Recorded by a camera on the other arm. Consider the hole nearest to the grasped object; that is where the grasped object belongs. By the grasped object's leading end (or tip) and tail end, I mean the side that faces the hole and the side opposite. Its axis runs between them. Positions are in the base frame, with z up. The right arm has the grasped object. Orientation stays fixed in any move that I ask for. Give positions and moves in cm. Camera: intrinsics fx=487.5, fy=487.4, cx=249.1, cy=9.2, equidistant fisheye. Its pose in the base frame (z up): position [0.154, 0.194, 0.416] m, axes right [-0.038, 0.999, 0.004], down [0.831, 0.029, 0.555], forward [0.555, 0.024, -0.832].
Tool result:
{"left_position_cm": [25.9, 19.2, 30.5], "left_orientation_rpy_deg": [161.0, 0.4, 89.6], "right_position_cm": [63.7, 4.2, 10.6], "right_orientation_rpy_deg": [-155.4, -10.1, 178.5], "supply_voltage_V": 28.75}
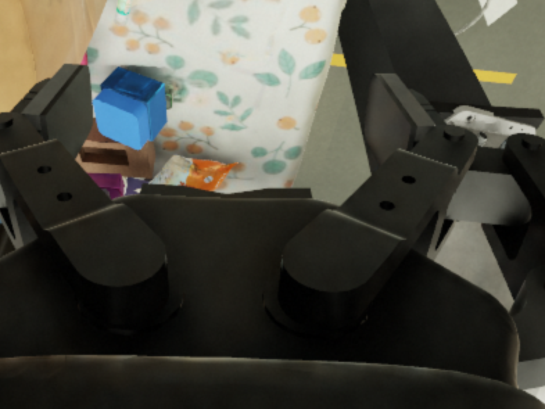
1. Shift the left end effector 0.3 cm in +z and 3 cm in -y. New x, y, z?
[25.9, 16.2, 30.8]
